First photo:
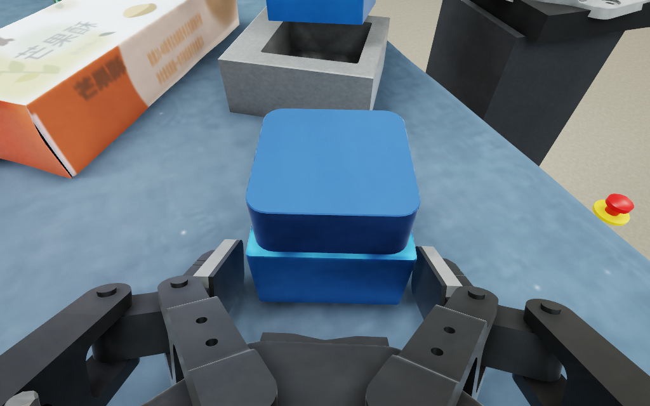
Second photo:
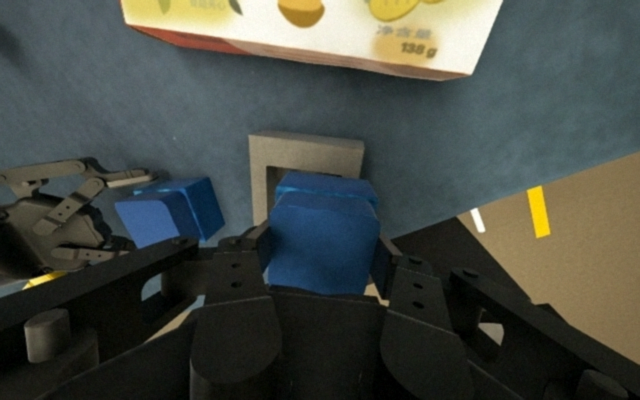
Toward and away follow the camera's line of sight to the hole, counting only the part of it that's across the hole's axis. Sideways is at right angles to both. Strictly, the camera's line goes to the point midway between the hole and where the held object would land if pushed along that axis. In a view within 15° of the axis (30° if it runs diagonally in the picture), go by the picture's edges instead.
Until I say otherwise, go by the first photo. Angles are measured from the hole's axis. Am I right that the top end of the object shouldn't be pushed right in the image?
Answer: No

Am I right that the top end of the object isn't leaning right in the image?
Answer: Yes

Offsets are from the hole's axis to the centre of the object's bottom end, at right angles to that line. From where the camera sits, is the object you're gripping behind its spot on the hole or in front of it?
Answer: Behind

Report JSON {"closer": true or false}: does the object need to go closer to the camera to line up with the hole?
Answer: {"closer": true}

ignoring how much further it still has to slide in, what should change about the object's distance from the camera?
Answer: make it closer

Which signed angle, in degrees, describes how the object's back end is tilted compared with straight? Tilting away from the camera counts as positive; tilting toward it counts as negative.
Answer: +7°

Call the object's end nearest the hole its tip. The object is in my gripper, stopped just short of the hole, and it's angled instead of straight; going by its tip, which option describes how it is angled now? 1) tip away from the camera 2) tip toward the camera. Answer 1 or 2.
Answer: 2

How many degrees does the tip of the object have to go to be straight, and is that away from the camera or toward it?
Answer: 7°, away from the camera

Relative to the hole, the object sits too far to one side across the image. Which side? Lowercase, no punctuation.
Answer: right

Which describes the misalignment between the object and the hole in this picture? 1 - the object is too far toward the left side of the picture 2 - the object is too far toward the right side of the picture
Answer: 2
